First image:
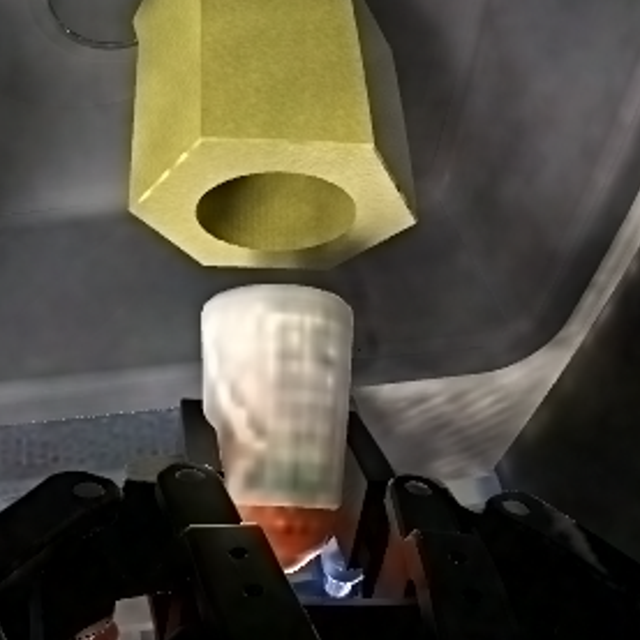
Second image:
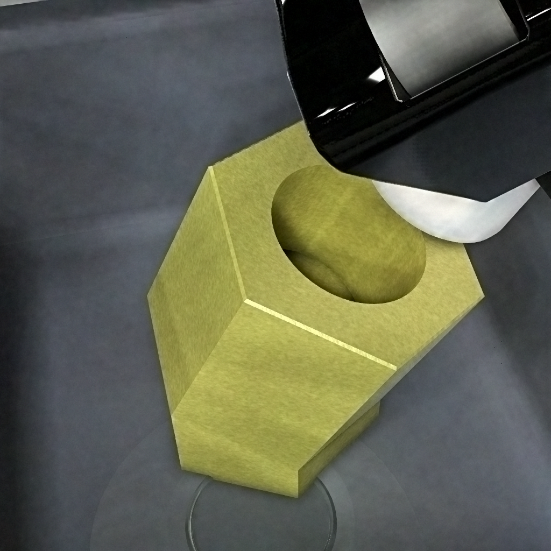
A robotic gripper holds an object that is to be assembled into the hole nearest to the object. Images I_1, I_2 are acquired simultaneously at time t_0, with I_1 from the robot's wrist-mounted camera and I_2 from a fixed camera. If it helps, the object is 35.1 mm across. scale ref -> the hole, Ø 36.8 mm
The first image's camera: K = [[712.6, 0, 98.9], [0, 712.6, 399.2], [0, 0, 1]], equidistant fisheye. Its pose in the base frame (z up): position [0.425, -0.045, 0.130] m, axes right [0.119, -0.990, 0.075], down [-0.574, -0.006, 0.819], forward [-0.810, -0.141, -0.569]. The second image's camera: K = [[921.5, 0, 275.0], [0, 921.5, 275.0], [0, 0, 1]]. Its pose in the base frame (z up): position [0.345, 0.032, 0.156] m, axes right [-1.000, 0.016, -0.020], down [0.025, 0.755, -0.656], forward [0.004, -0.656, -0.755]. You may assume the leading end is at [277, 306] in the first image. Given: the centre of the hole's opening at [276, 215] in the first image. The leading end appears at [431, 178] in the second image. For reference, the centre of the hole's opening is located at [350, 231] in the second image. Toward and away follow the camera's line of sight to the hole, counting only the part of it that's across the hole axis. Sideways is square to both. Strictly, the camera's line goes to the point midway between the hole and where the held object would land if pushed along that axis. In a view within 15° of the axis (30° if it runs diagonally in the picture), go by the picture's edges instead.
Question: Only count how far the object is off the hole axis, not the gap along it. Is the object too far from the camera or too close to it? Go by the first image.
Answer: Too far from the camera, by 11.0 mm.

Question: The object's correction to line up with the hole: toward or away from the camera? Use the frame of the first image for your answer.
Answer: Toward

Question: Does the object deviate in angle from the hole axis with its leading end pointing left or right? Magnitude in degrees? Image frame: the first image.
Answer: right, 1 degree

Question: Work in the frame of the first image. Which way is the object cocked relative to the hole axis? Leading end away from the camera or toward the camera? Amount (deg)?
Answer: toward, 4 degrees

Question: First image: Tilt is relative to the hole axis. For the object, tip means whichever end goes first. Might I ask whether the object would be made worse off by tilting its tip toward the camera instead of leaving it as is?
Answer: Yes
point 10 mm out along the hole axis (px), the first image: [277, 254]
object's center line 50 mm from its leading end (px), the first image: [270, 525]
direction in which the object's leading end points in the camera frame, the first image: [0.07, -0.98, 0.17]
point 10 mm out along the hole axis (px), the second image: [370, 203]
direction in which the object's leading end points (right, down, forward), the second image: [-0.42, 0.53, 0.74]
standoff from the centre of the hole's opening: 17.9 mm
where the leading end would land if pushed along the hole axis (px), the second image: [392, 228]
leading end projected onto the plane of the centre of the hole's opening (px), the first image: [276, 237]

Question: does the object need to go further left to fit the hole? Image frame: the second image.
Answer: yes

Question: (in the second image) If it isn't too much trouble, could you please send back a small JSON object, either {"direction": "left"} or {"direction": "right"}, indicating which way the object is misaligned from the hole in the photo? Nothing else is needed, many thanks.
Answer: {"direction": "right"}

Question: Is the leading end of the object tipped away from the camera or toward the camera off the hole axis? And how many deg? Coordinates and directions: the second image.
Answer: toward, 2 degrees

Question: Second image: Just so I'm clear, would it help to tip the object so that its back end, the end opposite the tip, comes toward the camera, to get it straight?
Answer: Yes
